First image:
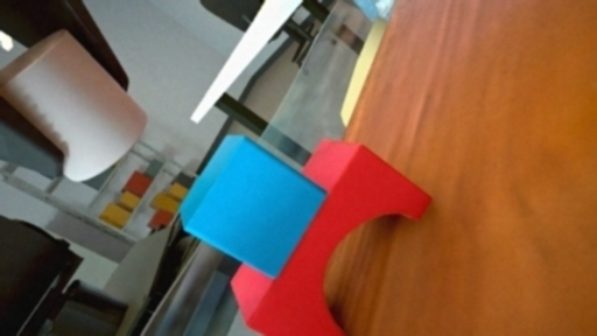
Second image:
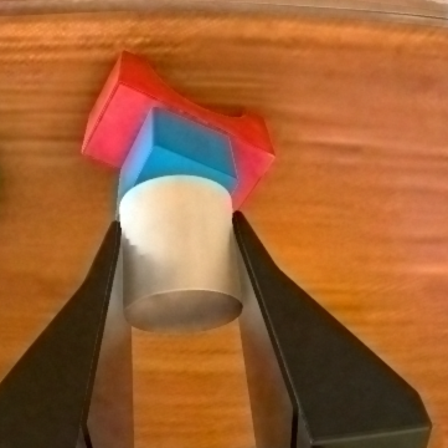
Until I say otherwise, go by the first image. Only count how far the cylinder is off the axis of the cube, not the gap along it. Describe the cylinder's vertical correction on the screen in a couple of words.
Move it up

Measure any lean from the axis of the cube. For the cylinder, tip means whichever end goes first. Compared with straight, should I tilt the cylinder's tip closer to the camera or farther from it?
Closer to the camera.

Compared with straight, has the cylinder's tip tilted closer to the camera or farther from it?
Farther from the camera.

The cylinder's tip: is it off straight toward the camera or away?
Away, by 24°.

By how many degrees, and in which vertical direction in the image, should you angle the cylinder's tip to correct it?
12° up

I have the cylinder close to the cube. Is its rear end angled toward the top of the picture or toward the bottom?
Top

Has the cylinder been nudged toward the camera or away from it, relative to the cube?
Away from it

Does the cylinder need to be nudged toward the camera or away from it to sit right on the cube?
Toward it

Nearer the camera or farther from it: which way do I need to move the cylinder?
Nearer the camera.
